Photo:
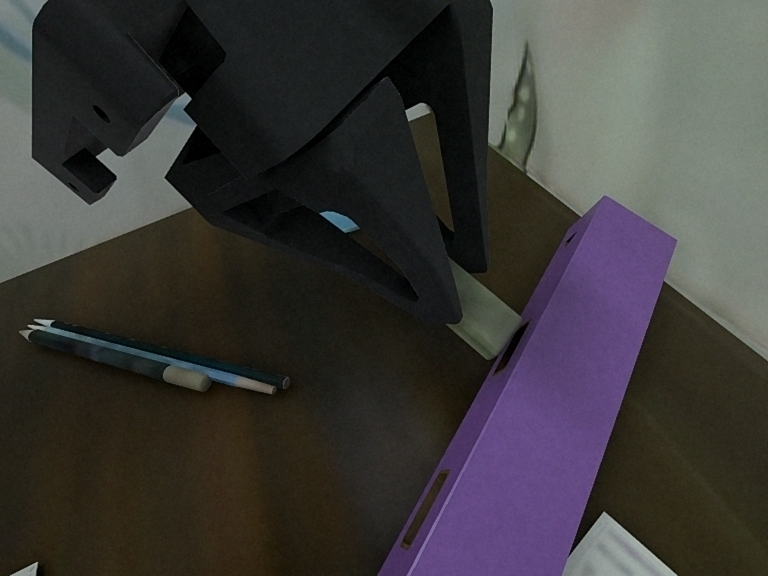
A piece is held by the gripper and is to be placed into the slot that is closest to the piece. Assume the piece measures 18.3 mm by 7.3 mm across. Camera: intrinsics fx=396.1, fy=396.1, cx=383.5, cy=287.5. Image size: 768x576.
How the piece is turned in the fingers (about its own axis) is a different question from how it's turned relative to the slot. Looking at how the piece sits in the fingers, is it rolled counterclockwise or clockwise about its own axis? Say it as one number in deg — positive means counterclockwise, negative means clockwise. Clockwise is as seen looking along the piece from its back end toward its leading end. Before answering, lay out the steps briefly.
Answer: Across its leading end, its midline runs from (492, 359) to (519, 322)
Square in the fingers, that would run from (492, 359) to (520, 322)
So it's rolled about 1° counterclockwise
Answer: 1
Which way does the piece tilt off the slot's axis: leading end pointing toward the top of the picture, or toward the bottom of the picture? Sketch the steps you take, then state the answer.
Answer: Leading end at (506, 340)
10 mm back along its center line: (483, 320)
If it were straight, that would be at (481, 322)
The difference has a component of 2.8 px toward the top of the picture
At about 2.96 px/mm, that's 2.8 / 2.96 = 0.9 mm
Its back end leans asin(0.9 / 10) = 5° that way, so its leading end points toward the bottom of the picture
Answer: down
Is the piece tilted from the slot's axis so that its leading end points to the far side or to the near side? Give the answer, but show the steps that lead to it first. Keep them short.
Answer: If it were straight, the piece would be seen about 78° from end-on
It's seen about 81° from end-on
Its back end leans 81 - 78 = 3° to the far side, so its leading end points to the near side
Answer: near side
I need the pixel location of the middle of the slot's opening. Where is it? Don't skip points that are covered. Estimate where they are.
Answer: (511, 347)
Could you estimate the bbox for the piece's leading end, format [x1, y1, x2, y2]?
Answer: [487, 318, 525, 362]
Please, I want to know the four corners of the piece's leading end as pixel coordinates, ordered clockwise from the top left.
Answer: (514, 325), (525, 318), (497, 356), (487, 362)
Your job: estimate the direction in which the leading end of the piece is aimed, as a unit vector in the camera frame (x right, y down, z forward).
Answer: [0.75, 0.65, -0.15]
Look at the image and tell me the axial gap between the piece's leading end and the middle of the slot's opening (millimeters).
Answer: 3.1 mm
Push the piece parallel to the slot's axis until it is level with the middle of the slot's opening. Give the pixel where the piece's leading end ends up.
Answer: (514, 345)
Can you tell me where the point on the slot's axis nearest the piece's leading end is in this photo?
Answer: (503, 342)
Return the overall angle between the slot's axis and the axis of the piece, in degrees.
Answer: 6°
